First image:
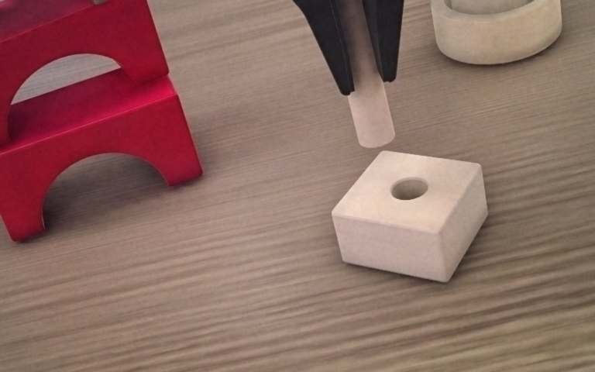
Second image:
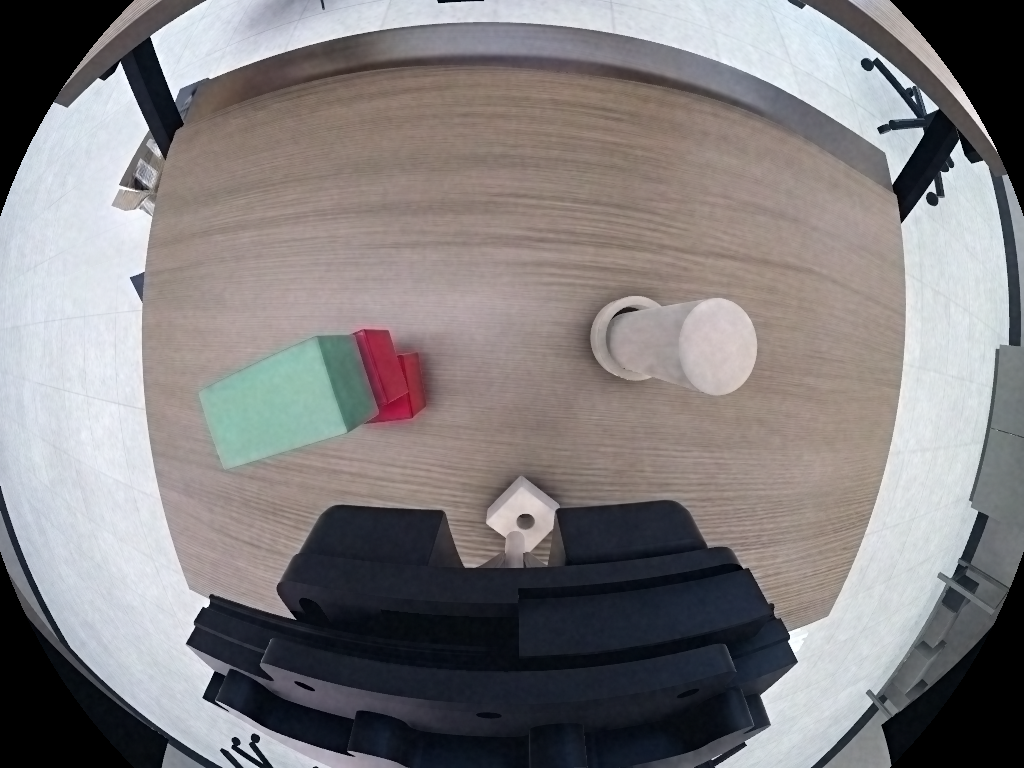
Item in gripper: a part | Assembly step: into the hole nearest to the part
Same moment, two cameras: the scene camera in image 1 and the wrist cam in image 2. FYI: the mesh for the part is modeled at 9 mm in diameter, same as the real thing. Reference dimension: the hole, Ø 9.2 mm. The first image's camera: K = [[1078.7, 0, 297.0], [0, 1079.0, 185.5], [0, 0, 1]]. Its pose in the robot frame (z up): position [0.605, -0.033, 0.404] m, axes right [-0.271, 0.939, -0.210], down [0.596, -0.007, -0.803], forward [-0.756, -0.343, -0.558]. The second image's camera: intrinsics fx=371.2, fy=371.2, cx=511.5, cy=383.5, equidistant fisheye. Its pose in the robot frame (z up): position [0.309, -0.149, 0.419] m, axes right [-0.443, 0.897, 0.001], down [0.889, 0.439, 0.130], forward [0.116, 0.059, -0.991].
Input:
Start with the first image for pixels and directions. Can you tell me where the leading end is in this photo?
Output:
(377, 139)
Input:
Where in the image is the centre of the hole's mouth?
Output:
(409, 187)
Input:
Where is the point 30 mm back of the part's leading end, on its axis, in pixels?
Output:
(350, 26)
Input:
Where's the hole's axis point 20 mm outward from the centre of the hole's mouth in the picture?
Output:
(396, 121)
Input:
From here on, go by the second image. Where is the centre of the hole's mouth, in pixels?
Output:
(525, 522)
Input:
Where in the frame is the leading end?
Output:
(515, 538)
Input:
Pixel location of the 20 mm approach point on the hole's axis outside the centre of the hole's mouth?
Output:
(527, 541)
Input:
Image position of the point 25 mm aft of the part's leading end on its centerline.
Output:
(514, 563)
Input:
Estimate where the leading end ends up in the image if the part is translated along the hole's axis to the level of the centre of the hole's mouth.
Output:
(515, 522)
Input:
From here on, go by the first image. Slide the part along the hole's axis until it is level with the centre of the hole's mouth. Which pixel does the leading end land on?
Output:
(388, 193)
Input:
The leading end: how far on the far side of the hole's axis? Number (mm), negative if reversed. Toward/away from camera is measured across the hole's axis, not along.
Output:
-1.1
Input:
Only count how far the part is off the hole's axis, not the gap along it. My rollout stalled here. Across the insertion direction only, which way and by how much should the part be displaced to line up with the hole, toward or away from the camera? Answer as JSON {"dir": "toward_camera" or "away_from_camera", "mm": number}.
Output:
{"dir": "away_from_camera", "mm": 1.1}
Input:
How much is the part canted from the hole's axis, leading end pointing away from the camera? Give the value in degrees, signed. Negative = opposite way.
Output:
-6
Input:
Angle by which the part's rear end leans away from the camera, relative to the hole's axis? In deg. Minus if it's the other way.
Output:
6
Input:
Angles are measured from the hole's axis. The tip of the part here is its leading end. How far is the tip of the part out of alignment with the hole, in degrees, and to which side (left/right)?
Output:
2 degrees, right
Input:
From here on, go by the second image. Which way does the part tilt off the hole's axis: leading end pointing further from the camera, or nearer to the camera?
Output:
Further
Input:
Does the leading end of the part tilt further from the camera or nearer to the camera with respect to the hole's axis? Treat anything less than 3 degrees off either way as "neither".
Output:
Further
